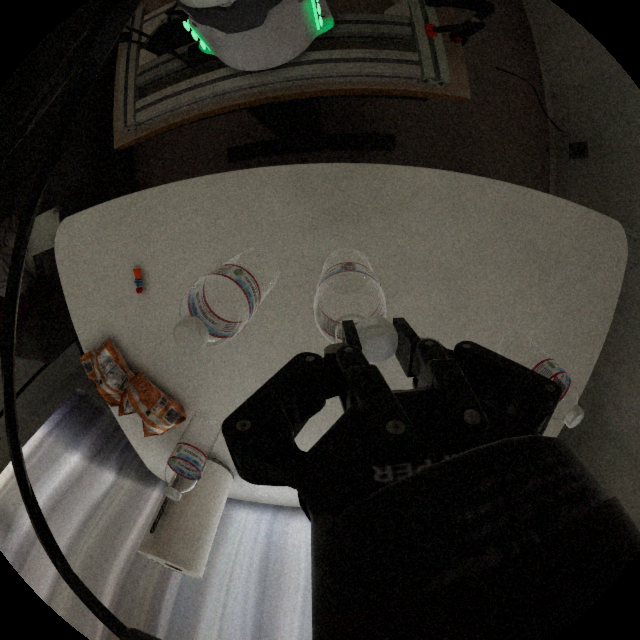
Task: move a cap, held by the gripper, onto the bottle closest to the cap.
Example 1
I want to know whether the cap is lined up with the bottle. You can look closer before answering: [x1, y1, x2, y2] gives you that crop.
[320, 270, 440, 390]
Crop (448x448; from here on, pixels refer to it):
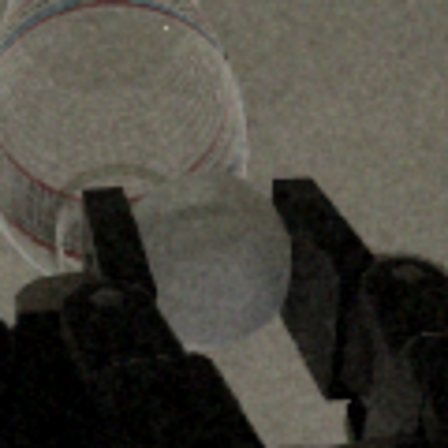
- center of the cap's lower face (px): (200, 247)
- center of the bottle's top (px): (120, 259)
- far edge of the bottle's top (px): (130, 311)
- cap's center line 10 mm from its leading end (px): (212, 276)
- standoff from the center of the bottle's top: 0.94 cm
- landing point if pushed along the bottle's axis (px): (194, 221)
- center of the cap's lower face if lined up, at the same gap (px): (123, 285)
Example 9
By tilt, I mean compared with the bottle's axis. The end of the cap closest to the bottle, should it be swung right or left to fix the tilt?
It should be swung right.
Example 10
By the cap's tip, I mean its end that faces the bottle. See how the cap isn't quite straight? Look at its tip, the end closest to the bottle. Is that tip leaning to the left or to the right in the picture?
Left
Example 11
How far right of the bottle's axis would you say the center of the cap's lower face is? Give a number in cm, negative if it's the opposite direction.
+1.39
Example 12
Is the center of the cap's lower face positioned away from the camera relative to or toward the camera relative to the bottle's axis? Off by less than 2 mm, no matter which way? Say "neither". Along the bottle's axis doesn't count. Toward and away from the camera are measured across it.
toward
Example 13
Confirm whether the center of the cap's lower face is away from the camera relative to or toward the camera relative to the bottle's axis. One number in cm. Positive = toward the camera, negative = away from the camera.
+0.50
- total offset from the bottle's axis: 1.48 cm
